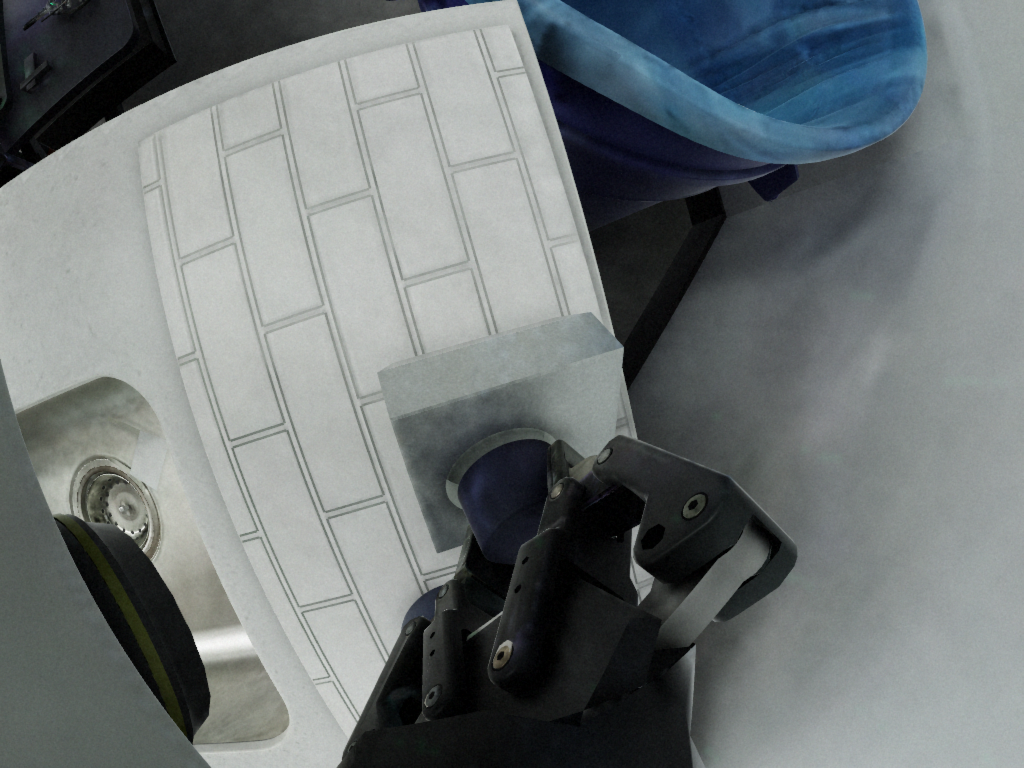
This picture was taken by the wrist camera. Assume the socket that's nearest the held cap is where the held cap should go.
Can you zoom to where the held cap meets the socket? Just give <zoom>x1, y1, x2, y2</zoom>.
<zoom>390, 390, 600, 600</zoom>
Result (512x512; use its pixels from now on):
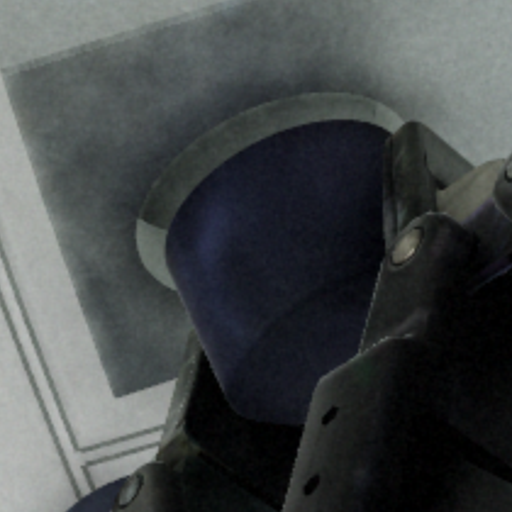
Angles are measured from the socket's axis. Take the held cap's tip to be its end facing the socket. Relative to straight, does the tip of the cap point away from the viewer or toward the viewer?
toward
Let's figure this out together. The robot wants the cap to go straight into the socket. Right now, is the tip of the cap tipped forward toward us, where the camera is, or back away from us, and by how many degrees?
Forward toward us, 3.1 degrees.
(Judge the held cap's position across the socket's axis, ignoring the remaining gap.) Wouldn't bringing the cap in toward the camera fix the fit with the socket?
Yes
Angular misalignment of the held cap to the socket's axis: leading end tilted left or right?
left
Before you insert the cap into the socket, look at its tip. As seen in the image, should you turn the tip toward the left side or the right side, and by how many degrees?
The right side, 1.7 degrees
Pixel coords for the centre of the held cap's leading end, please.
(287, 211)
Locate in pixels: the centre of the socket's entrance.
(279, 203)
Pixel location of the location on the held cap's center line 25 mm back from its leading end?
(354, 334)
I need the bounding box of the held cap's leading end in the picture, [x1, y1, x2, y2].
[161, 115, 406, 295]
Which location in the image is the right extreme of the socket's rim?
(412, 137)
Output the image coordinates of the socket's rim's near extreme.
(235, 115)
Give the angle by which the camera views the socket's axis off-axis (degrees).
53.0°
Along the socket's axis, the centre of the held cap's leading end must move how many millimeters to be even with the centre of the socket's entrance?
1.3 mm
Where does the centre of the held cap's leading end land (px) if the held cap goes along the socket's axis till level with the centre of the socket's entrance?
(284, 205)
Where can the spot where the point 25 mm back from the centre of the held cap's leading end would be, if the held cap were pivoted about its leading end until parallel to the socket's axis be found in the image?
(348, 332)
